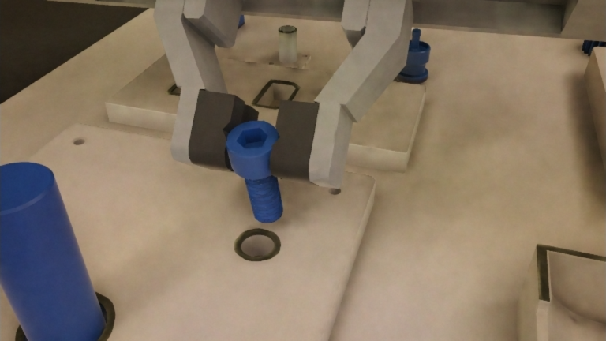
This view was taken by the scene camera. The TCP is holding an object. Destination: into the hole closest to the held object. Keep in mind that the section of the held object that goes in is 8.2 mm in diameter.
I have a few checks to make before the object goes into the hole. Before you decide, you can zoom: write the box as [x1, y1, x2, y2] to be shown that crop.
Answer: [170, 120, 340, 290]
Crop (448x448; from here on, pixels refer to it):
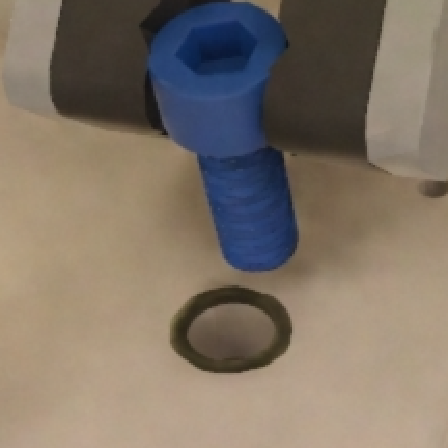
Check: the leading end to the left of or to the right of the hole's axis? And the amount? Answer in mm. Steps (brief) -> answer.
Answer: Leading end at (260, 244), hole at (230, 329)
Gap along the axis ≈ 4.0 mm
Pushed straight in, it lands at (262, 273)
Its miss has a component of 34.7 px to the right
Scale that way ≈ 9.69 px/mm
Offset = 34.7 / 9.69 = 3.6 mm
=> Right, 3.6 mm
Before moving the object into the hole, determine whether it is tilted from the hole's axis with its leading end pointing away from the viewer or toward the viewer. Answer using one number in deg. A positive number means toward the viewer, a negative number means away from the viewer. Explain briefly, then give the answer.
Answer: If it were straight, the object would be seen about 49° from end-on
It's seen about 40° from end-on
Its back end leans 49 - 40 = 9° toward the viewer, so its leading end points away from the viewer
=> -9
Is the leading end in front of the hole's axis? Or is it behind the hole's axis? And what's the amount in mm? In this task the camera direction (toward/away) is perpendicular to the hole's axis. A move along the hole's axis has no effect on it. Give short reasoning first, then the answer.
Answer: Leading end at (260, 244), hole at (230, 329)
Gap along the axis ≈ 4.0 mm
Pushed straight in, it lands at (262, 273)
Its miss has a component of 53.0 px away from the viewer
Scale that way ≈ 6.65 px/mm
Offset = 53.0 / 6.65 = 8.0 mm
=> Behind, 8.0 mm
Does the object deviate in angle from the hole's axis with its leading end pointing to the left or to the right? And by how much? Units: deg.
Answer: Right, 6°
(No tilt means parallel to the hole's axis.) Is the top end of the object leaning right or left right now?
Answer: Left
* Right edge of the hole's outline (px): (275, 325)
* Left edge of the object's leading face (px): (220, 250)
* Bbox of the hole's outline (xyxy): [186, 298, 274, 360]
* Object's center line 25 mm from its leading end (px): (223, 72)
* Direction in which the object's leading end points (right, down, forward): [0.09, 0.68, 0.72]
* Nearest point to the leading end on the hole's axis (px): (228, 299)
